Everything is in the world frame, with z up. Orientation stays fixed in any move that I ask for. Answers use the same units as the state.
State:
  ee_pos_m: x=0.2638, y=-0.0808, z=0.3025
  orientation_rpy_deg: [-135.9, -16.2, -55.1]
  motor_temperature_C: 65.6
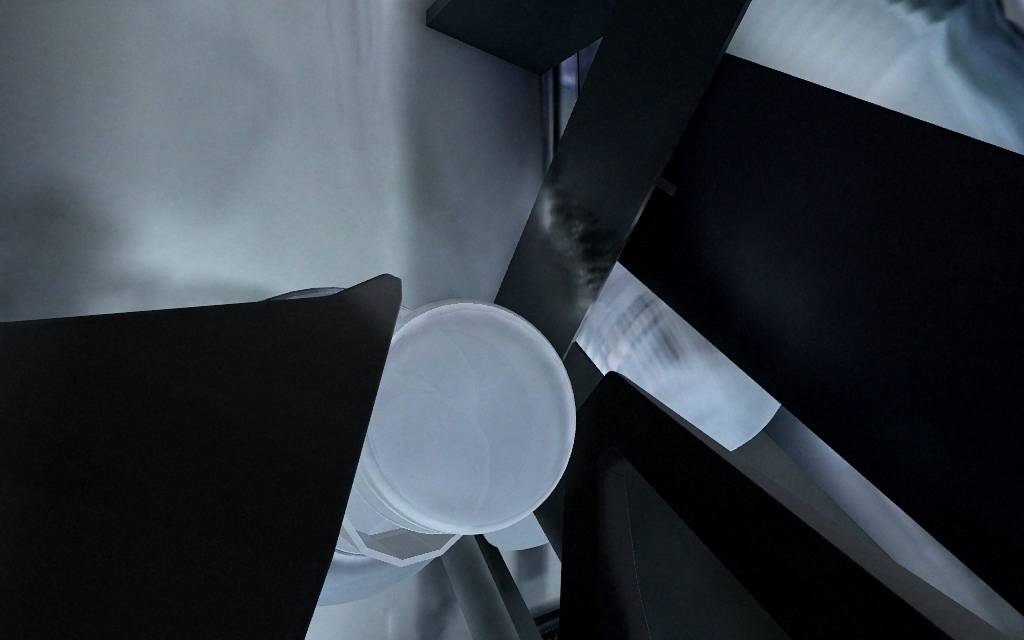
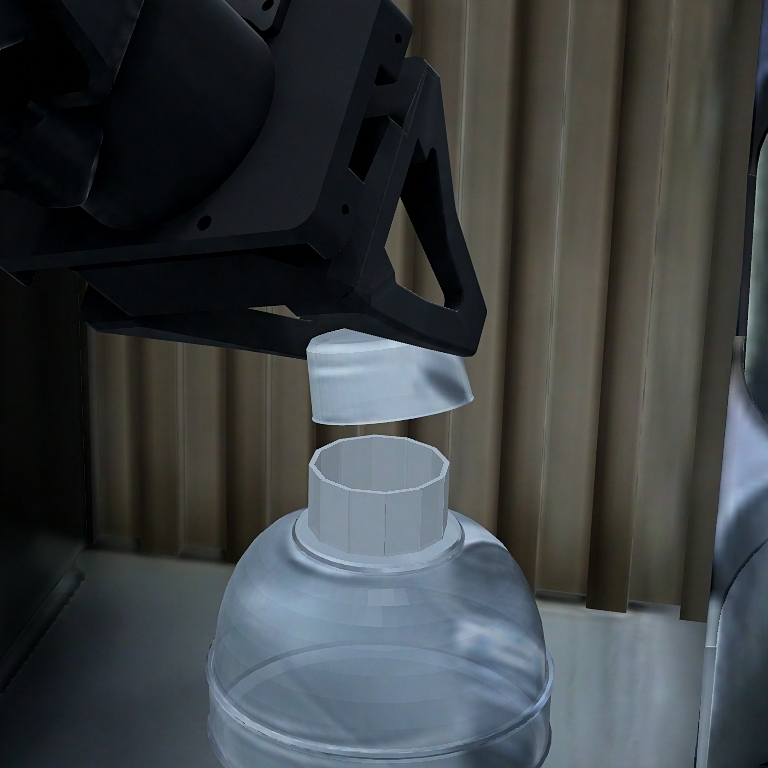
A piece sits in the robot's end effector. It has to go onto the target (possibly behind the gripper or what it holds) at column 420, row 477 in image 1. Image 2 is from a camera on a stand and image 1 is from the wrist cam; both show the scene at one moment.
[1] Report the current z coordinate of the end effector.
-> 0.3025

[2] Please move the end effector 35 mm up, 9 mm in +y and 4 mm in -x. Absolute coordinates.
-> x=0.2598, y=-0.0718, z=0.3375

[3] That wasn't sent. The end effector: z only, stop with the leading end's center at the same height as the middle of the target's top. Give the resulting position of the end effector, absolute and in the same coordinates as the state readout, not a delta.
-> x=0.2638, y=-0.0808, z=0.2923
